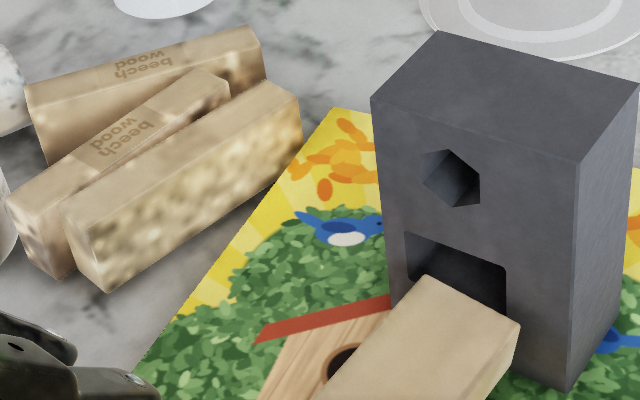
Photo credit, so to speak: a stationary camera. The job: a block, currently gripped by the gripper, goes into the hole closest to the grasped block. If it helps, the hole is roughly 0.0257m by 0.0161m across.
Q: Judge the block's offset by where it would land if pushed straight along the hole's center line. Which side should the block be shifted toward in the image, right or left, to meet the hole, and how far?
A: Left, 8.4 mm
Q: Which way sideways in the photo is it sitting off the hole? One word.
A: right
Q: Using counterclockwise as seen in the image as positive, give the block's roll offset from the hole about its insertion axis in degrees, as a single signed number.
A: -9
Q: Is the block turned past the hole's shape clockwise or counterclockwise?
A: clockwise
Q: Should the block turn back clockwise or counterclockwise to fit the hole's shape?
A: counterclockwise
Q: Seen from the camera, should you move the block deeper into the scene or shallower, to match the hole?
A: Shallower
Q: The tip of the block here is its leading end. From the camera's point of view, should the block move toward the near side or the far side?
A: Toward the near side.
